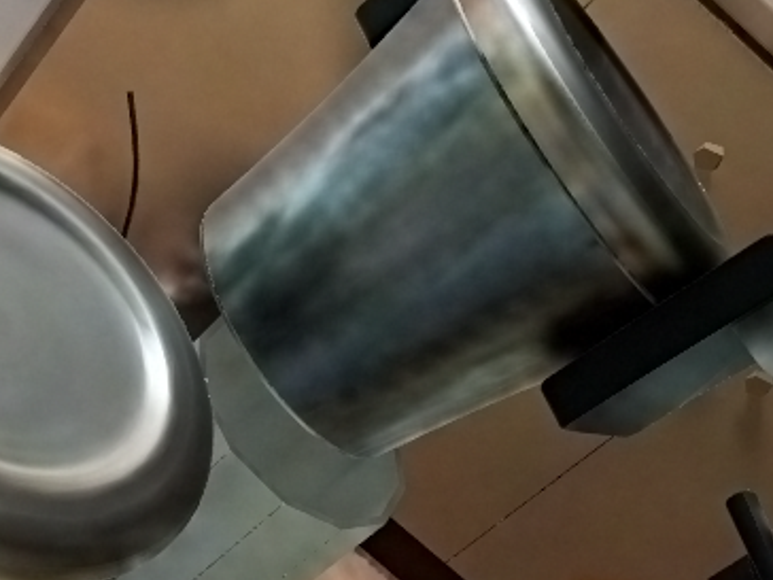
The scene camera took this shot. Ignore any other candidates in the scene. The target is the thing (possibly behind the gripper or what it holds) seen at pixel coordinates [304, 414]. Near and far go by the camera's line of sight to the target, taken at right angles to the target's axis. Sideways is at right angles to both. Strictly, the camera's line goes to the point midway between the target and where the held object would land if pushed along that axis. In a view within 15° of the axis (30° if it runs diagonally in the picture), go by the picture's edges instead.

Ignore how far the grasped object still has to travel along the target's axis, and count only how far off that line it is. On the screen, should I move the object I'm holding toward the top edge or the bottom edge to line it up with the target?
bottom
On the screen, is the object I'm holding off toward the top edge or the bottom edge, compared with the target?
top
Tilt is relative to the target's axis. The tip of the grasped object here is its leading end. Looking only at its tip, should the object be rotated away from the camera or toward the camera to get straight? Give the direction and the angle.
Away from the camera, 9°
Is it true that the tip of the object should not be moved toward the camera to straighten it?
Yes
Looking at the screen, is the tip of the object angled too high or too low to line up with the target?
Too high
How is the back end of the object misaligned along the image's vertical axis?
Tilted down
